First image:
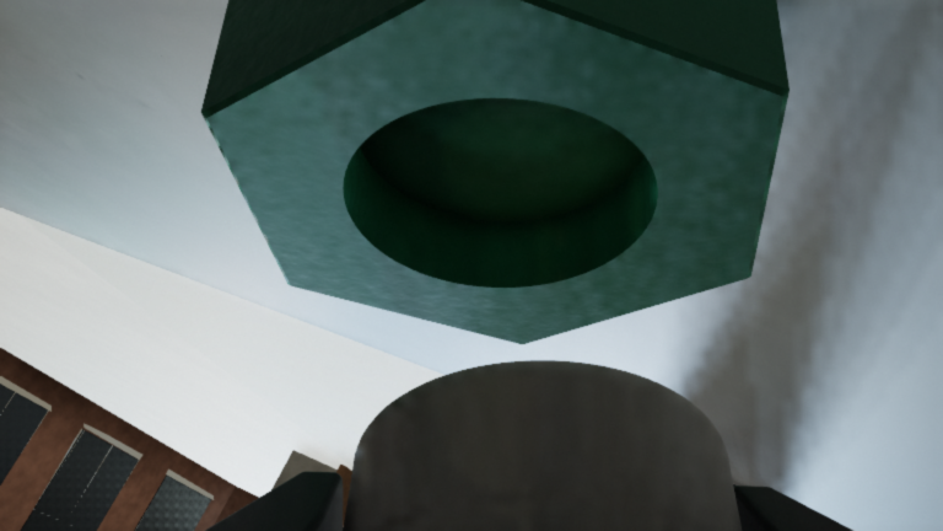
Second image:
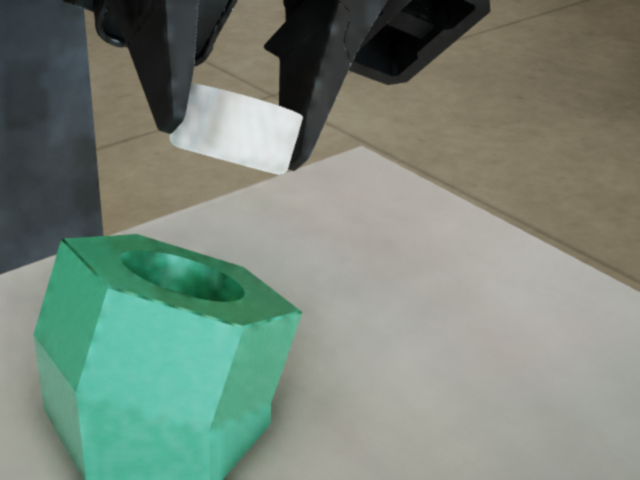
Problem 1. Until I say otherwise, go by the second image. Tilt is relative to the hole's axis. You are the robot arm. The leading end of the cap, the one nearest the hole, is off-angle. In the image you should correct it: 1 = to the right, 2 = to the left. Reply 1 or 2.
2
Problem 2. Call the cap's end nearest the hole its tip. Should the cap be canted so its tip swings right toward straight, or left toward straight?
Left
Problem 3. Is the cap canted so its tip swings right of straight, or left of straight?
Right
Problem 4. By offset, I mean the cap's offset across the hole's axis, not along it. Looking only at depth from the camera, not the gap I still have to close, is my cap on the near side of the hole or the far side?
It's on the far side.
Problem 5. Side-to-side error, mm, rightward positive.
2 mm
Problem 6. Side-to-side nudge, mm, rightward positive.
-2 mm
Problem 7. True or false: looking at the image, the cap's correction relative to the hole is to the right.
False
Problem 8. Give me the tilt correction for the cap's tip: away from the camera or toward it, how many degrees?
Away from the camera, 8°
